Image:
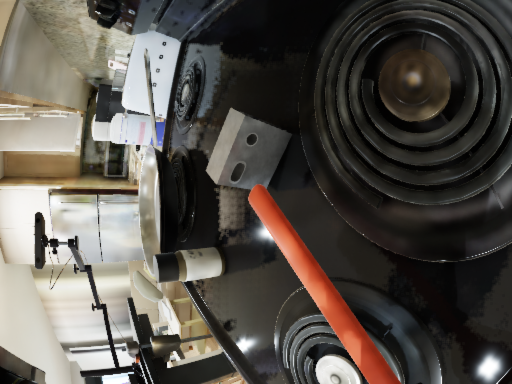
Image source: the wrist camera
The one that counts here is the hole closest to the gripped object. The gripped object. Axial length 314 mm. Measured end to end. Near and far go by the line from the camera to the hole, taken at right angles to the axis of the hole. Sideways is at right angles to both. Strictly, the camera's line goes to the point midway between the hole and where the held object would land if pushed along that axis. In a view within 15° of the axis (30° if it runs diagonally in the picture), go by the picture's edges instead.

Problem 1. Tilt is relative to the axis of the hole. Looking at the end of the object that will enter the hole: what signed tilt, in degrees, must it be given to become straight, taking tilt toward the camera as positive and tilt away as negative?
-2°
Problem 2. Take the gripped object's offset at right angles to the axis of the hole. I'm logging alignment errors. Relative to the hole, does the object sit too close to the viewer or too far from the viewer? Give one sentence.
It sits too close to the viewer.
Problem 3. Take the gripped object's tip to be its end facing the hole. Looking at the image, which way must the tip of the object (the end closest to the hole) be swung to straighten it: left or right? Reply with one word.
left
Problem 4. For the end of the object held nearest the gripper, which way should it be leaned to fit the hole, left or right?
right
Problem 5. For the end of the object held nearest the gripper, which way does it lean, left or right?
left
